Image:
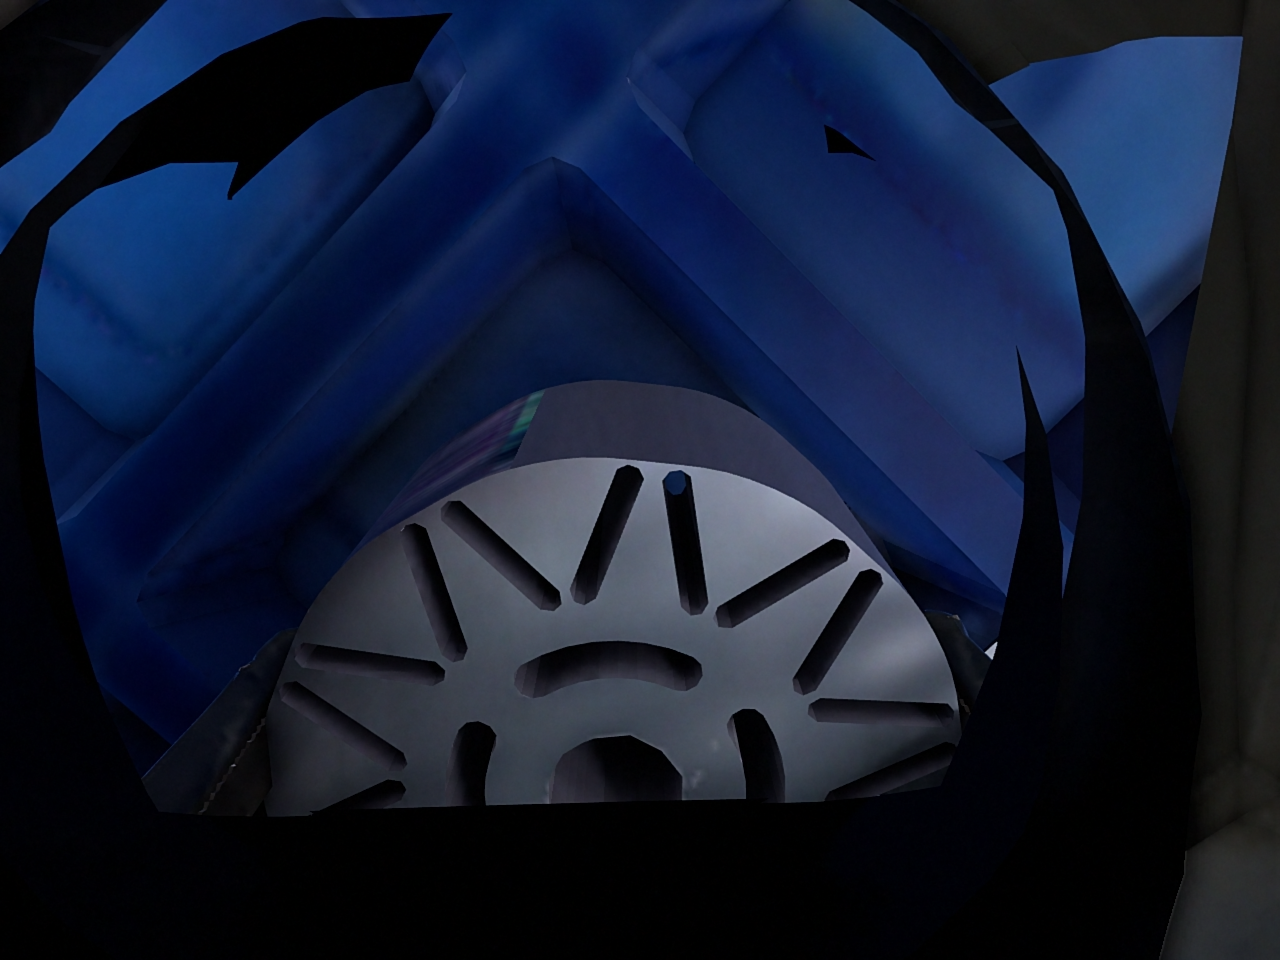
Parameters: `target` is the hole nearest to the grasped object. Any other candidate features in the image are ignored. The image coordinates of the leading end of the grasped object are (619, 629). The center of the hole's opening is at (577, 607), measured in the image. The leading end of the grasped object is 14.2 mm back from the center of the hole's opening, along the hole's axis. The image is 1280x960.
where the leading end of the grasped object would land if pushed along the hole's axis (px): (619, 604)
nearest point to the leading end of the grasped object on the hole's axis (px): (574, 633)
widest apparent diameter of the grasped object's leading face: 507 px
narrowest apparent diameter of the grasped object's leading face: 460 px
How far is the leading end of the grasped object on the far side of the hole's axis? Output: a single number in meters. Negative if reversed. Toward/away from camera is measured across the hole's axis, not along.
-0.0011
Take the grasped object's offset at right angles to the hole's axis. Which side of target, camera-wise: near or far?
Near.
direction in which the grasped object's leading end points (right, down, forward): [-0.01, -0.28, 0.96]
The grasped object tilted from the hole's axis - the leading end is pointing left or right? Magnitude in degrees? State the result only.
right, 0.2°
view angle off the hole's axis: 15.7°
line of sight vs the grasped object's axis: 25.4°
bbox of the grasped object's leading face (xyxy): [365, 380, 871, 843]
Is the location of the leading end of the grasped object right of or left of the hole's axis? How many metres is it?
right, 0.0067 m
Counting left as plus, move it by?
6.7 mm
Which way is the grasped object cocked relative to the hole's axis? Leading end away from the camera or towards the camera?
towards
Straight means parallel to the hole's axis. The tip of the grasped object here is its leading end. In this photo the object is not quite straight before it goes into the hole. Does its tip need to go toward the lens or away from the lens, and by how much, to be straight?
Away from the lens, 8.6°
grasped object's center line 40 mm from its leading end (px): (615, 792)
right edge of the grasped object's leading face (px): (870, 646)
